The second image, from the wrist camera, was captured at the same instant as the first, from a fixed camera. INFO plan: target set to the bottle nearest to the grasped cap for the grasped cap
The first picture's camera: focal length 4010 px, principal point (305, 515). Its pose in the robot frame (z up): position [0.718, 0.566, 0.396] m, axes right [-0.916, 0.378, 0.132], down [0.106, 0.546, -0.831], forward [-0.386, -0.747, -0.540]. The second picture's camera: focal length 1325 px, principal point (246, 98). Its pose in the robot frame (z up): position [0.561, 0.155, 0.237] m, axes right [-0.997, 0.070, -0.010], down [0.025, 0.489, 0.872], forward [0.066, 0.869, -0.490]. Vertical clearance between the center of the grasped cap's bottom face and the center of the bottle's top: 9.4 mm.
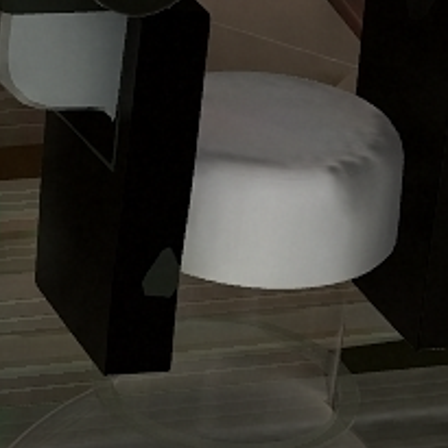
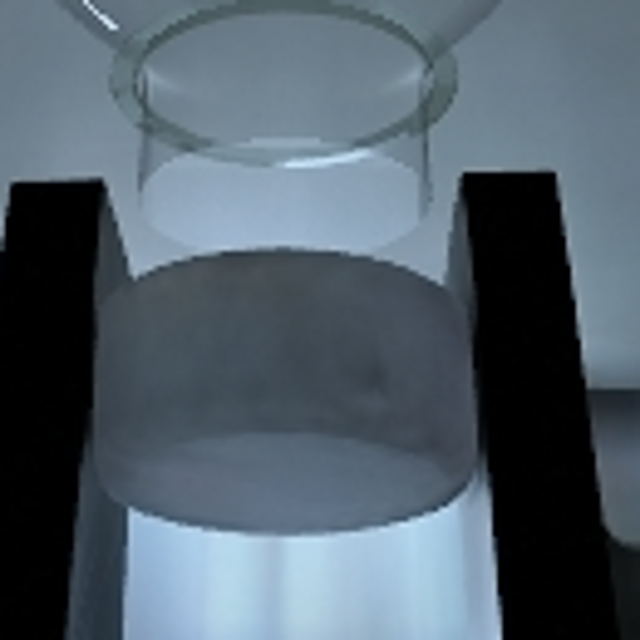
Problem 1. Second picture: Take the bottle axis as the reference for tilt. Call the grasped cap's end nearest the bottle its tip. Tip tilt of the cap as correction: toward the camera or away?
As correction, the tip should be tilted 4° toward the camera.
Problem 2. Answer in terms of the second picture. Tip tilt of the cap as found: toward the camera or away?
As found, the tip is tilted 4° away from the camera.
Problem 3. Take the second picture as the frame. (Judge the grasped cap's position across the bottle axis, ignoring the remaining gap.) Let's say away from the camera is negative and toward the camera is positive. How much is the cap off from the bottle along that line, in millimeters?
-2.0 mm
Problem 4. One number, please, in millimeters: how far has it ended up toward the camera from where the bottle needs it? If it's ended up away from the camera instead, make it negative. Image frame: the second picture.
-2.0 mm
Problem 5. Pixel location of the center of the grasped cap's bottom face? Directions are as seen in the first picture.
(254, 227)
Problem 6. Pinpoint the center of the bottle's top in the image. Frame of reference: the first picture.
(237, 298)
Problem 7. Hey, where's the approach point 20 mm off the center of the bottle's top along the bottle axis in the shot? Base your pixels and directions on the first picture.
(262, 124)
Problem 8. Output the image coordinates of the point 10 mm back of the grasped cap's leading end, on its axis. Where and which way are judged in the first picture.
(264, 136)
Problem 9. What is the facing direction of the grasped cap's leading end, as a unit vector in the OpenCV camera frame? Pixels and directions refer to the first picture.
[-0.10, 0.87, 0.49]
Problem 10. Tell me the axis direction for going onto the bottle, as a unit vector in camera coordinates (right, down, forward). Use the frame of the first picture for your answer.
[-0.13, 0.83, 0.54]
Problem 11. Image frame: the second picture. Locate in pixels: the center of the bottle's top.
(283, 205)
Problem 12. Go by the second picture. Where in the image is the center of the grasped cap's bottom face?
(282, 331)
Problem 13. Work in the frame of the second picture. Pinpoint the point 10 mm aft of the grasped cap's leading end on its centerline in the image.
(282, 464)
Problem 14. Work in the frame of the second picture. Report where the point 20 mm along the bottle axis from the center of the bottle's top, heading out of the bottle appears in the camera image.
(284, 468)
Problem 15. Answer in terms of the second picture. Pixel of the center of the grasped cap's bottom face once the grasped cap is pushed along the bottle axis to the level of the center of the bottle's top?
(281, 216)
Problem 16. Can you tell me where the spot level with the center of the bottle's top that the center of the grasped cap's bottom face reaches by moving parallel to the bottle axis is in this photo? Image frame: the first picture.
(242, 308)
